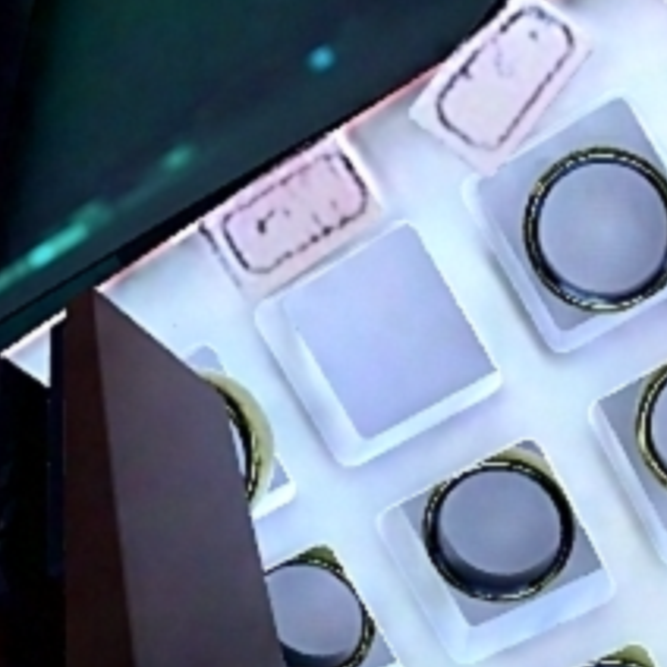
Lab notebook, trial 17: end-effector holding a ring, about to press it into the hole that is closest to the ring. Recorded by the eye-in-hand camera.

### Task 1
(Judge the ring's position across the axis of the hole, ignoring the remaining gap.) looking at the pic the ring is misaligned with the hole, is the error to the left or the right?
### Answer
to the right

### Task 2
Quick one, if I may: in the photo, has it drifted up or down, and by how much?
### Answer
Up, 6 mm

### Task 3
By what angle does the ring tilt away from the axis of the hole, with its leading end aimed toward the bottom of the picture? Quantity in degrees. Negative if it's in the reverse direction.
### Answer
4.5

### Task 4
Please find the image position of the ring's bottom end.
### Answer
(197, 448)

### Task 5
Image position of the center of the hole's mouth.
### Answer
(181, 456)

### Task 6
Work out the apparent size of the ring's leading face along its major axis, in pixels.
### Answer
168 px

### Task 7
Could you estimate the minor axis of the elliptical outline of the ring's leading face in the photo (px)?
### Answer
151 px

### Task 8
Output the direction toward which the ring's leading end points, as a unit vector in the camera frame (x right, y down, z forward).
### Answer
[0.38, -0.15, 0.91]

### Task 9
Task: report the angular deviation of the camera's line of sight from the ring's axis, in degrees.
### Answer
25.0°

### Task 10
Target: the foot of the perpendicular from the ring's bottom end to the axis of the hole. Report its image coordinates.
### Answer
(145, 483)

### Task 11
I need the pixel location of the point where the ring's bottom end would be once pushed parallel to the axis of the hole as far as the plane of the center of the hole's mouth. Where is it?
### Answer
(230, 423)
